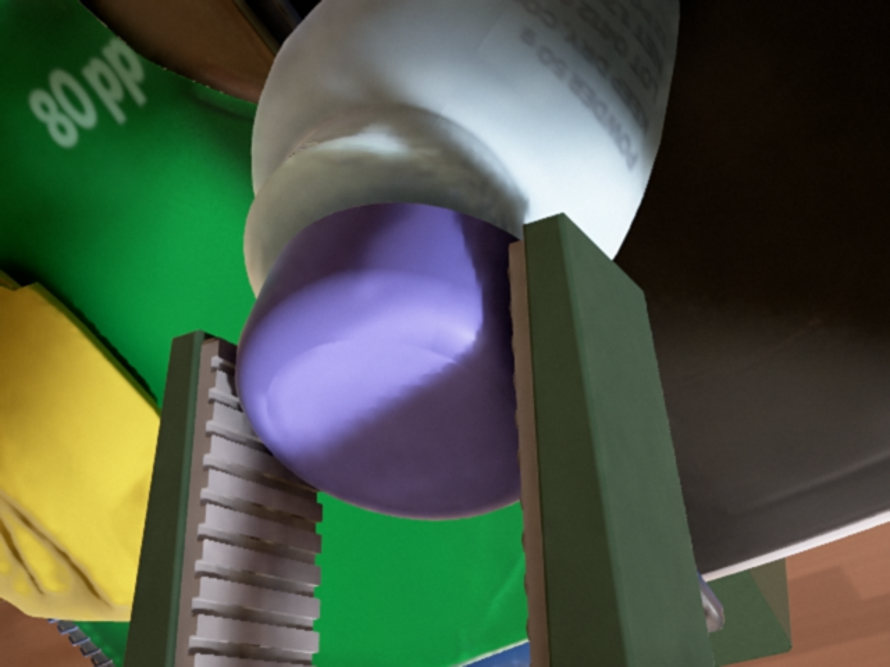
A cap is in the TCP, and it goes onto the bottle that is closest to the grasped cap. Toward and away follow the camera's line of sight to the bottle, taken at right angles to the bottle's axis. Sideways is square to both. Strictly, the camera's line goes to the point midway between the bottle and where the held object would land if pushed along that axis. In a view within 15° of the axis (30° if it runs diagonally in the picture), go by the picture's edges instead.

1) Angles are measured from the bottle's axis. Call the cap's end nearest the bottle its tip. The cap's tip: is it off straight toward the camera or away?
Toward, by 10.9°.
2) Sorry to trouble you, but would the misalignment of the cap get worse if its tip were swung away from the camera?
No
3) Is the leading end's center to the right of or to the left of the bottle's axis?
right
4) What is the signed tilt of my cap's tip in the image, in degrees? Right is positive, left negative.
-8.5°
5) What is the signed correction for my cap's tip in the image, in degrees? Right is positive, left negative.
8.5°
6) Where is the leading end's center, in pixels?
[423, 331]
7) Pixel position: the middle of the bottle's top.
[373, 273]
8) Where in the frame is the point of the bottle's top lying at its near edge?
[433, 160]
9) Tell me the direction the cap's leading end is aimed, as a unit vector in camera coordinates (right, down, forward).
[0.18, -0.70, 0.69]
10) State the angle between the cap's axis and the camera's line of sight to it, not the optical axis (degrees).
46.3
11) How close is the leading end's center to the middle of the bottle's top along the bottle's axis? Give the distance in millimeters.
7.3 mm
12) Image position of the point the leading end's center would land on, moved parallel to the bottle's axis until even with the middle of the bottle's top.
[436, 304]
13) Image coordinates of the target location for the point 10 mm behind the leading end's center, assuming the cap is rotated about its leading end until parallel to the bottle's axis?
[402, 373]
